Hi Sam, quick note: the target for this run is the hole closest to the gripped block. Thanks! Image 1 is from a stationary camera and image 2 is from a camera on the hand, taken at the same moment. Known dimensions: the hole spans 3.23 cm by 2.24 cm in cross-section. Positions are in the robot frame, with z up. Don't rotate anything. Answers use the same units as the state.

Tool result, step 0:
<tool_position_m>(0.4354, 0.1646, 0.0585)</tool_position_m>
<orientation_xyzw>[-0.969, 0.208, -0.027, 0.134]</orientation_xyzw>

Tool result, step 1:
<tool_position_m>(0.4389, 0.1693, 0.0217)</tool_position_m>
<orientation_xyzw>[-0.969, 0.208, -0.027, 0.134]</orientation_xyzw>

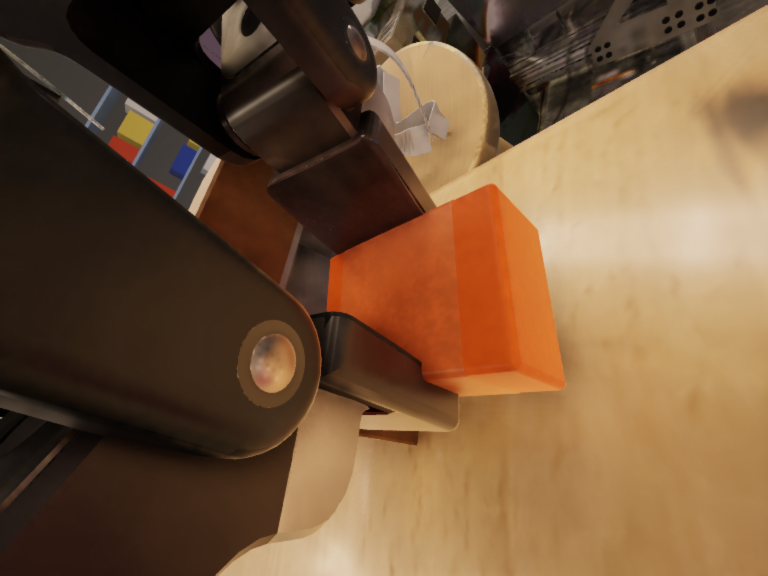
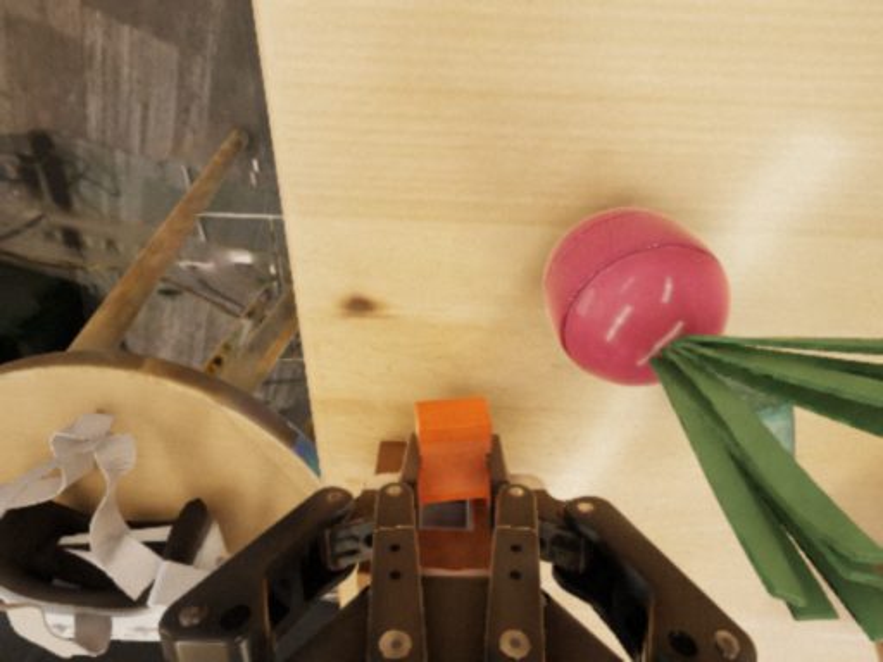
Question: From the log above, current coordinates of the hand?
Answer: (0.4389, 0.1693, 0.0217)
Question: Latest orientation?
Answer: [-0.969, 0.208, -0.027, 0.134]
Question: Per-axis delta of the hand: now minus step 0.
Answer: (0.0035, 0.0047, -0.0368)
